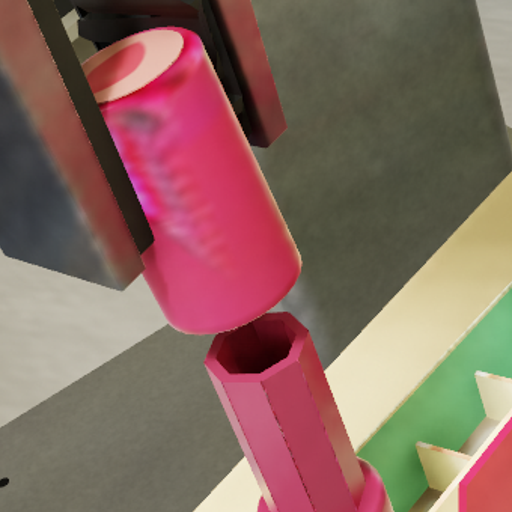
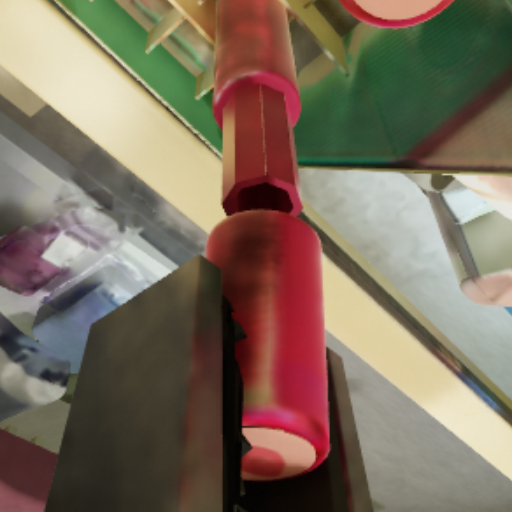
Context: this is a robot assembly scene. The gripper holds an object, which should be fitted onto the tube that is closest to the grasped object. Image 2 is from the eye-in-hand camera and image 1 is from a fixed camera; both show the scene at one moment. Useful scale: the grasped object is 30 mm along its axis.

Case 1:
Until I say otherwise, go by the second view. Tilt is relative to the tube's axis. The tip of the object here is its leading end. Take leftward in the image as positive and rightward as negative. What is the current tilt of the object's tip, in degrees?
-5°

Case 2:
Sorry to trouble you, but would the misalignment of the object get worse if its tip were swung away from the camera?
No

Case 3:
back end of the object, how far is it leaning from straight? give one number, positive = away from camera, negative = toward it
+4°
